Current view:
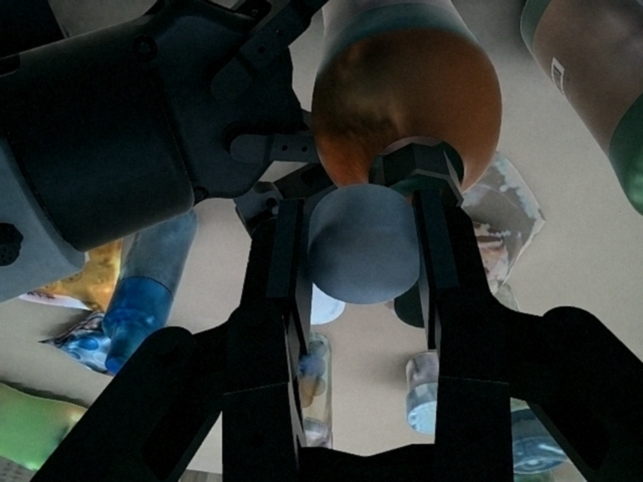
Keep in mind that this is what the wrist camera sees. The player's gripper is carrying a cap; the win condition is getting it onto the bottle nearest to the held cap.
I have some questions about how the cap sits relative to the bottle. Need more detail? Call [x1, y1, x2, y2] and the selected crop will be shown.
[220, 60, 510, 350]
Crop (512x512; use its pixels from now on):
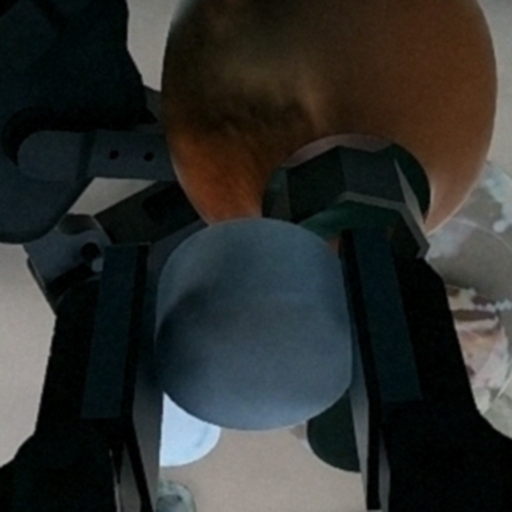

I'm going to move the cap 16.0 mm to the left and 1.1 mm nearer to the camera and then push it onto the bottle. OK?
No. That move goes the wrong way. Swing the cap's back end 3.1° nearer to the camera, pivoting on its leading end. Move the cap 16.0 mm to the right and 1.1 mm nearer to the camera. Then push it straight on.
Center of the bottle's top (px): [351, 256]
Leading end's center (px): [252, 289]
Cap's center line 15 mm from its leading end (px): [254, 357]
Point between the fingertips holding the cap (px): [249, 307]
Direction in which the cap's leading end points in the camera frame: [0.03, -0.69, 0.72]
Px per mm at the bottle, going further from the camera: 5.1
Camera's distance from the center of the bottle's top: 16.2 cm
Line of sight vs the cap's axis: 41.9°
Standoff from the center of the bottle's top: 3.6 mm
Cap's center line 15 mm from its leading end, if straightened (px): [256, 353]
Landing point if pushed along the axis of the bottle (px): [251, 275]
